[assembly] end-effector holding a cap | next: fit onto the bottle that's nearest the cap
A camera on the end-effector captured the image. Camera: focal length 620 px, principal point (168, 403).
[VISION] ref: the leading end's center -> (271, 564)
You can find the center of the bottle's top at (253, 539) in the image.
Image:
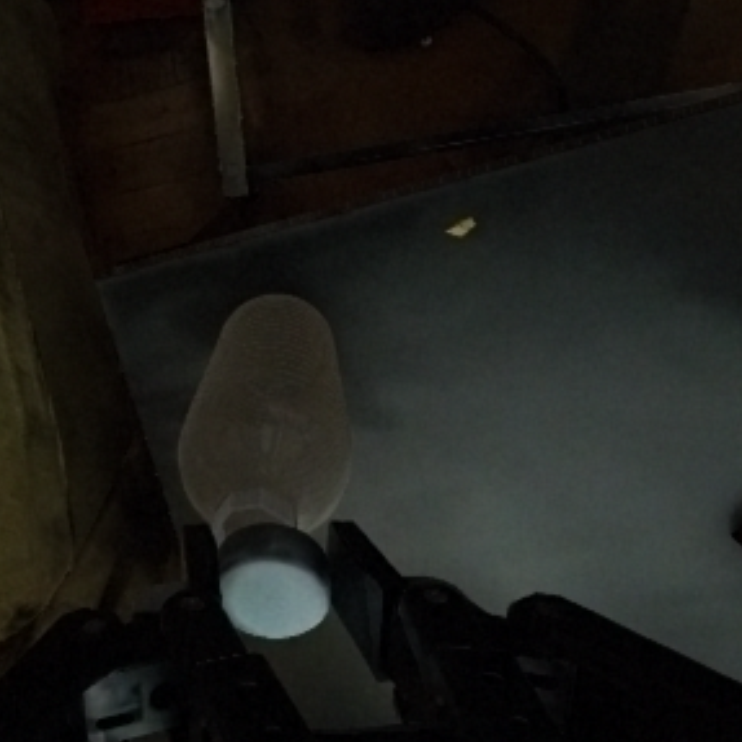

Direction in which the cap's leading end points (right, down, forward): [0.17, -0.51, 0.85]
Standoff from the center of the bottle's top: 1.2 cm
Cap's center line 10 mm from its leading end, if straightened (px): (270, 587)
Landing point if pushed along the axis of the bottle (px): (272, 539)
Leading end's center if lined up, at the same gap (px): (251, 563)
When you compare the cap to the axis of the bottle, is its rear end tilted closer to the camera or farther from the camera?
Farther
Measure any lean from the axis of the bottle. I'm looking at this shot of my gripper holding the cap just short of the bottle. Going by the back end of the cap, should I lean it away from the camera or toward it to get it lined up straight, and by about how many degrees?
Toward the camera, 9°
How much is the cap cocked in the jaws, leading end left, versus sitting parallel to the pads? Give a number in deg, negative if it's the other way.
-12
